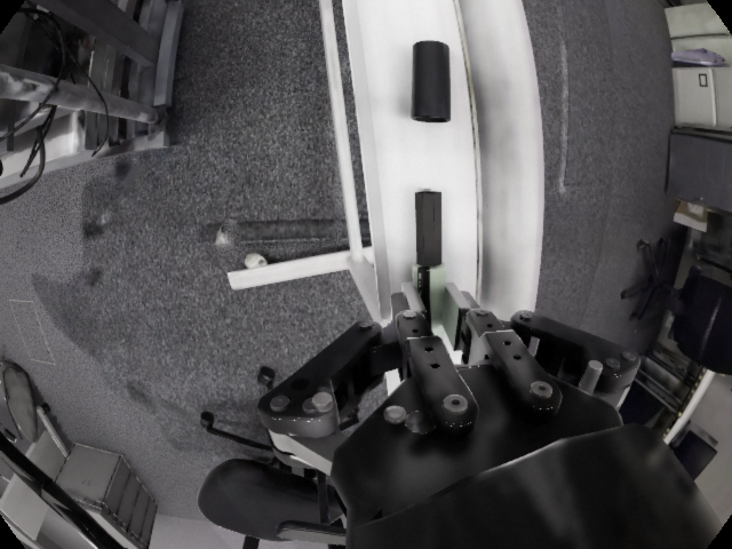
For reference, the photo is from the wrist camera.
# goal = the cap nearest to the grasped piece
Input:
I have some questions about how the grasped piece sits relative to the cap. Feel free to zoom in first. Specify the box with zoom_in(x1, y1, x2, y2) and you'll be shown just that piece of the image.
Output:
zoom_in(360, 90, 560, 290)
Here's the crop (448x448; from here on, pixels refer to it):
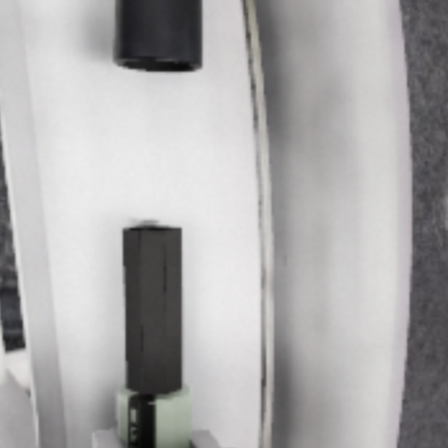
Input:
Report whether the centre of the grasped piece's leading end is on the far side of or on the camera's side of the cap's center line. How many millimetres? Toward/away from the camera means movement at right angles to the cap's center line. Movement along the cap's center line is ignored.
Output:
Can't tell exactly from this view: probably between 5.0 mm to the camera's side and 9.0 mm to the far side. I'd look again from closer, or from another side.
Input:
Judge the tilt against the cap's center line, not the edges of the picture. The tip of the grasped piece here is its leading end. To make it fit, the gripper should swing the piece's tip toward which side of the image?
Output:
Right
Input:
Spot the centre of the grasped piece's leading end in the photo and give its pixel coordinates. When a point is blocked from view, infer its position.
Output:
(151,228)
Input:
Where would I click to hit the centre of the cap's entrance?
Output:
(157,66)
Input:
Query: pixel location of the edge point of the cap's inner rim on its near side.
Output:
(157,60)
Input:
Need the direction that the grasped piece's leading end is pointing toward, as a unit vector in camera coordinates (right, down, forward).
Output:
[-0.07, -0.94, -0.33]
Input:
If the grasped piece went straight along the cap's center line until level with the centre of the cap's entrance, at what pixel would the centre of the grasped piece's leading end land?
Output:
(157,67)
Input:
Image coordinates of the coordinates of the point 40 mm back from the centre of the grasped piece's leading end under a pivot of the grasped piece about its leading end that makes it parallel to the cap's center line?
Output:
(140,401)
